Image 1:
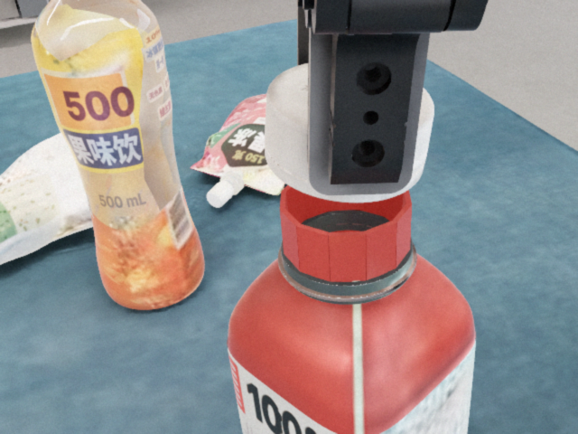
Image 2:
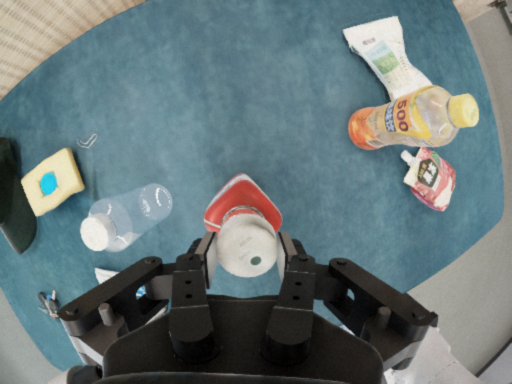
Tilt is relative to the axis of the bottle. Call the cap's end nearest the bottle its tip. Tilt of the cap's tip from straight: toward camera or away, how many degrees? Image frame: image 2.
Toward, 7°

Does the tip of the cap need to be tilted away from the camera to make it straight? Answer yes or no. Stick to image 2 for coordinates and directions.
yes

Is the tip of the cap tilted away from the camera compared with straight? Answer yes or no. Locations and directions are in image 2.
no

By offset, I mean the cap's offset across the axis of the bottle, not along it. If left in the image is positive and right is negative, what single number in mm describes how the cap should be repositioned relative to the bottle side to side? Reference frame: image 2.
+1.6 mm

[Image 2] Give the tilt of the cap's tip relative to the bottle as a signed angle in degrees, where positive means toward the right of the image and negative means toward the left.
+4°
